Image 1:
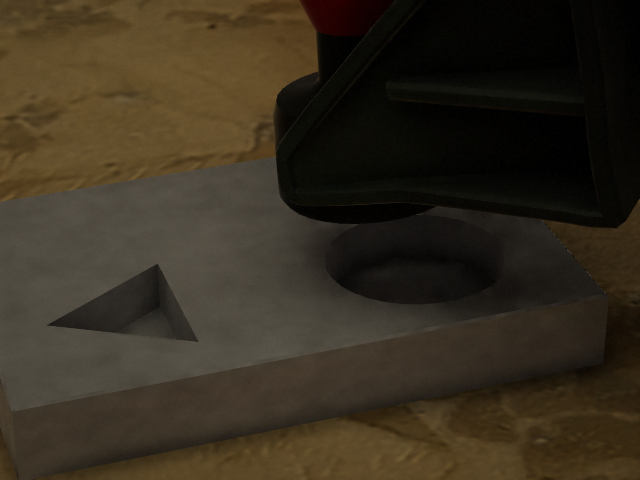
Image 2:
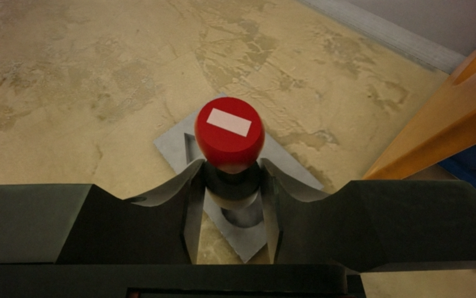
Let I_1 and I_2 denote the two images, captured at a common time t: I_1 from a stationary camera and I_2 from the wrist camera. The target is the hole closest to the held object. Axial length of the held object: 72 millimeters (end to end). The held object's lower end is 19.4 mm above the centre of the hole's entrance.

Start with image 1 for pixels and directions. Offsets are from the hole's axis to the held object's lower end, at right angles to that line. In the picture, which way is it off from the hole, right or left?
left
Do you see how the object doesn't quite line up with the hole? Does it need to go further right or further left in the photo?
It needs to go further right.
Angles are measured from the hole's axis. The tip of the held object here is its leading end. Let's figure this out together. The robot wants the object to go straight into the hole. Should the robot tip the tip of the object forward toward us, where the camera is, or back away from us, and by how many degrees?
Back away from us, 5 degrees.
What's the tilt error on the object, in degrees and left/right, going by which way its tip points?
5° right
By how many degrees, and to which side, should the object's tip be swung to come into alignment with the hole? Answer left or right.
5 degrees, left
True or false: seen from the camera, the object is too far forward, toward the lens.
True
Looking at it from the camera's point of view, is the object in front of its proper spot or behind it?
front
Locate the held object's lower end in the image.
[371, 188]
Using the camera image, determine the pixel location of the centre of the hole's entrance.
[416, 258]
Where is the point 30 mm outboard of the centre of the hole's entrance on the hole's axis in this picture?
[419, 138]
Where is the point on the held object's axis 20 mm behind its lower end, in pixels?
[364, 102]
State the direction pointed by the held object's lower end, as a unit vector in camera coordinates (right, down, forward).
[0.08, 0.90, 0.44]
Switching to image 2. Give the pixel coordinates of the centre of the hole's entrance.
[242, 201]
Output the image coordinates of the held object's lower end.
[232, 184]
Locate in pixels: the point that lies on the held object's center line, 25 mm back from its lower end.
[230, 169]
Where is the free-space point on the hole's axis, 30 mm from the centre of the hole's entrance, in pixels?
[240, 192]
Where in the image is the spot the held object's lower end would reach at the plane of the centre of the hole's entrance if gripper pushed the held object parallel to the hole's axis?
[234, 190]
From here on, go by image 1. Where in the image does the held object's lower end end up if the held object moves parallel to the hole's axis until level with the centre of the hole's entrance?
[370, 265]
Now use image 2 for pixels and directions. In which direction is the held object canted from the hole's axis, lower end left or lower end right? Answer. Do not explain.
Left
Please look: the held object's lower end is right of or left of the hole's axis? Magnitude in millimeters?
6.6 mm left
